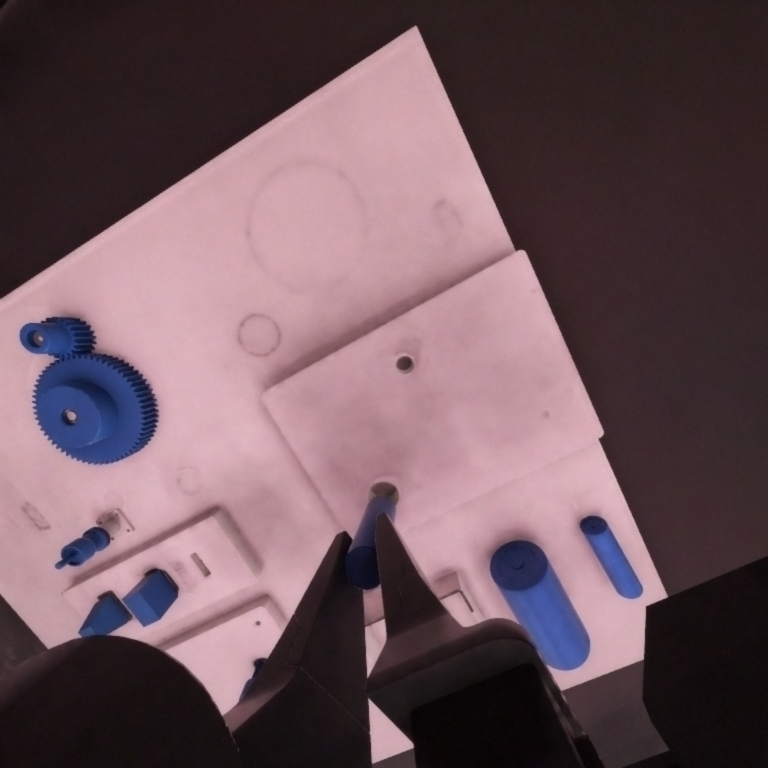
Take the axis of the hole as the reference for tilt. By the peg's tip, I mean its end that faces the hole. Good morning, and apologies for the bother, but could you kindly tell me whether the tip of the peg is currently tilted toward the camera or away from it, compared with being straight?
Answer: Away
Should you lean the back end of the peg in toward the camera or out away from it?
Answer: away
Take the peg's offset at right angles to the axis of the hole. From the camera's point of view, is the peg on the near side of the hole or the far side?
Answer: The far side.
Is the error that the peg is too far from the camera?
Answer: Yes
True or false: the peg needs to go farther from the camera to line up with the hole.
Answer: False
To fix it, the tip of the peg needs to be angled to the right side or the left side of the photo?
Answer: It needs to be angled to the left side.
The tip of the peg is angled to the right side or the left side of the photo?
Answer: It is angled to the right side.
